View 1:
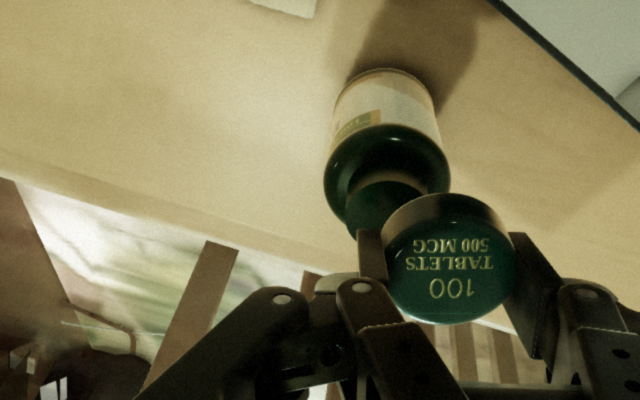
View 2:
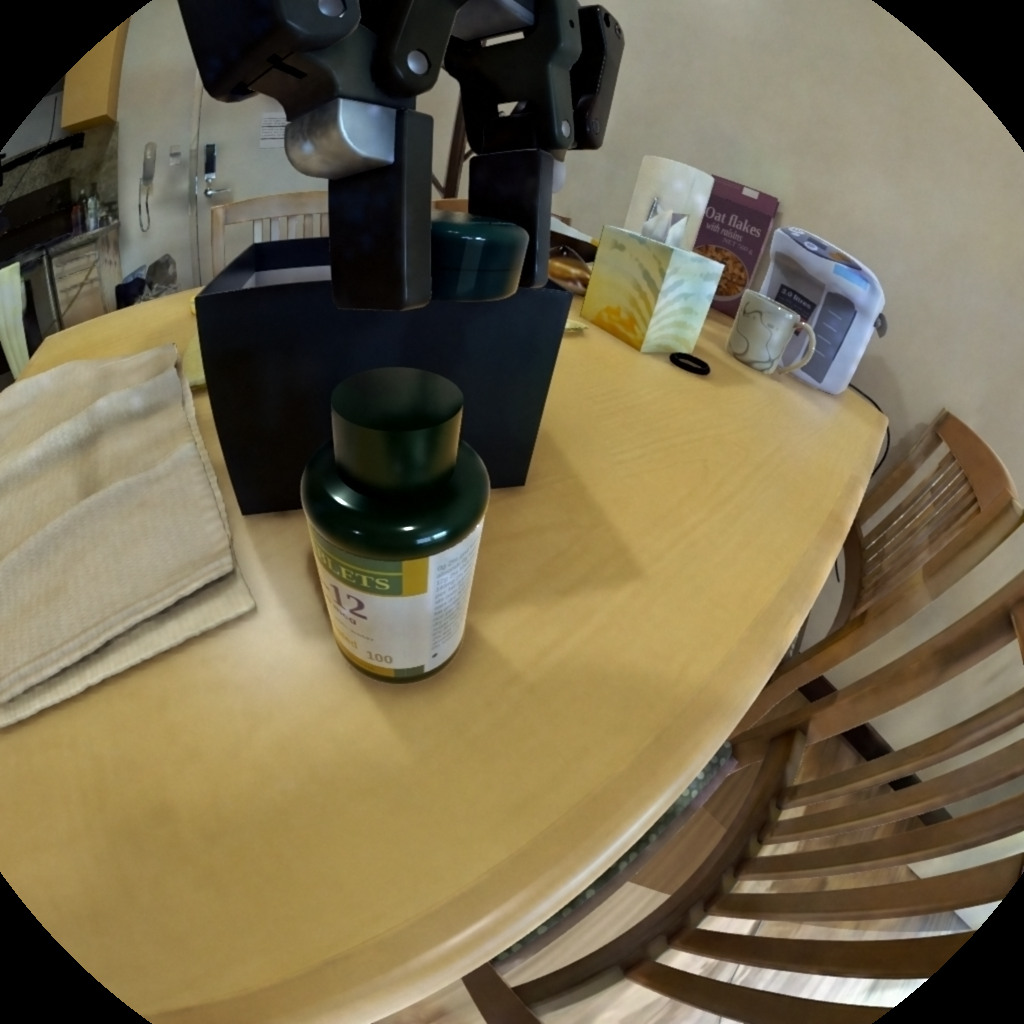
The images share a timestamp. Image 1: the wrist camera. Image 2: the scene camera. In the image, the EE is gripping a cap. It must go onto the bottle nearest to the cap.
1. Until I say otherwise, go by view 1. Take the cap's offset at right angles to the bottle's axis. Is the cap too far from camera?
No
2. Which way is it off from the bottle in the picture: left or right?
Right
